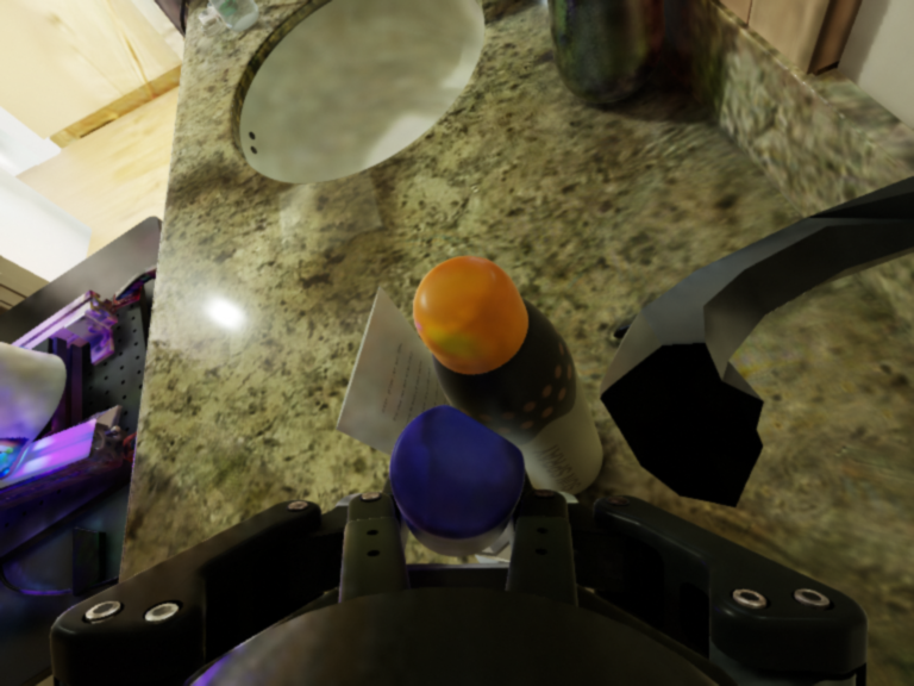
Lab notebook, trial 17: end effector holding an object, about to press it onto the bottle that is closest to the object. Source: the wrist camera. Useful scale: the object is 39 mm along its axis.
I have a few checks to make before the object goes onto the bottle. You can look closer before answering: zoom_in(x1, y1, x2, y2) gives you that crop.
zoom_in(350, 410, 560, 620)
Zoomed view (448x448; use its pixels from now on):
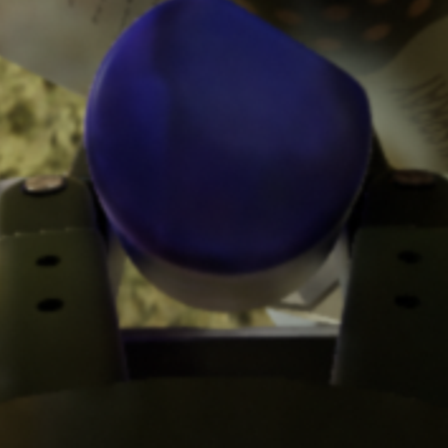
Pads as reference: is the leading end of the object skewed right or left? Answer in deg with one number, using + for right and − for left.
-1
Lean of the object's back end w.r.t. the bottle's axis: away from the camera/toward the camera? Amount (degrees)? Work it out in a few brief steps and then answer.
Leading end at [228, 184]
30 mm back along its center line: [228, 134]
If it were straight, that would be at [152, 140]
The difference has a component of 60.4 px toward the camera
At about 7.47 px/mm, that's 60.4 / 7.47 = 8.1 mm
Its back end leans asin(8.1 / 30) = 16° that way, so its leading end points away from the camera
So: toward, 16°
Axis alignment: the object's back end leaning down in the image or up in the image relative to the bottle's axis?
up
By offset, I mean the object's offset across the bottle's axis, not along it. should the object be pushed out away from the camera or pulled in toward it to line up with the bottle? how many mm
pulled in toward the camera, 1.9 mm
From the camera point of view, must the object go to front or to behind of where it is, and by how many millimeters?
To front, 1.9 mm
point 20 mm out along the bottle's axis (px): [258, 223]
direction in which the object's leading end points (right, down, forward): [0.00, 0.48, 0.88]
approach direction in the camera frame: [0.32, 0.45, 0.84]
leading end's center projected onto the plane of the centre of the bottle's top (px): [289, 219]
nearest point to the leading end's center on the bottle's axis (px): [229, 209]
